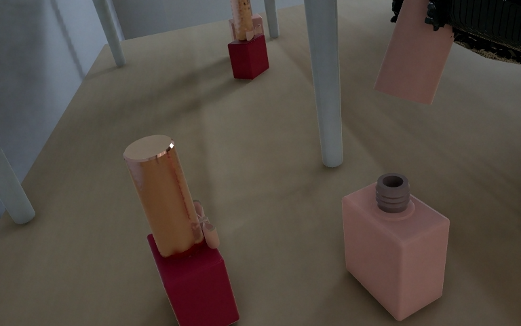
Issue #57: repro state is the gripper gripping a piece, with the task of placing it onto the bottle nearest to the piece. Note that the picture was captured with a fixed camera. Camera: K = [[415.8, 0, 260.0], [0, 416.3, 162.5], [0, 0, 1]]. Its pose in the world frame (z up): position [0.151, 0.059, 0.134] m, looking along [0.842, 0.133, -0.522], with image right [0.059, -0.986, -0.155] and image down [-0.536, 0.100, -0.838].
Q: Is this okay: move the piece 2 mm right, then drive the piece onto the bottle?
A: Not yet. That move goes the wrong way. Swing the piece's top 17° left and 20° towards the camera, pivoting on its lower end. Move the piece 2 mm left. Then guide it straight on.
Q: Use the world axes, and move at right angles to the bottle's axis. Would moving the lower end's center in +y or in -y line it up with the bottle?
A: +y
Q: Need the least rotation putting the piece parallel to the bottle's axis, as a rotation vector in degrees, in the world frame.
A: [-22, -15, 0]
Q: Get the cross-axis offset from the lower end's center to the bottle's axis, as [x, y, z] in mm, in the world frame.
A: [-0.4, 2.4, 0.0]
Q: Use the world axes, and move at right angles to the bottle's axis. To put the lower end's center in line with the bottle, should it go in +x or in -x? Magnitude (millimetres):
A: 0 mm
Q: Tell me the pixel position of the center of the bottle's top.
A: (392, 181)
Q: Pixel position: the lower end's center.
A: (401, 96)
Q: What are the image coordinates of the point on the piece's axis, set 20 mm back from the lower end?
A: (425, 27)
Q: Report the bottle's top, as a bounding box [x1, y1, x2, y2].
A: [377, 172, 408, 190]
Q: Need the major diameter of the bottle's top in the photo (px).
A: 32 px
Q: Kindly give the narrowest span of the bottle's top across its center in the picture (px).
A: 18 px
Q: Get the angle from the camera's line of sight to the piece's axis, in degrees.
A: 86°
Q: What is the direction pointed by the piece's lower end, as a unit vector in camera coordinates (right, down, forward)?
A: [-0.23, 0.92, 0.30]
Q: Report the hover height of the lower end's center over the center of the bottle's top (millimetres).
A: 30 mm
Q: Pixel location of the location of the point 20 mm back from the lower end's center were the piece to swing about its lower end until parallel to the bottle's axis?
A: (403, 28)
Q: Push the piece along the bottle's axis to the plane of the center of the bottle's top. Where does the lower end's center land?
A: (399, 180)
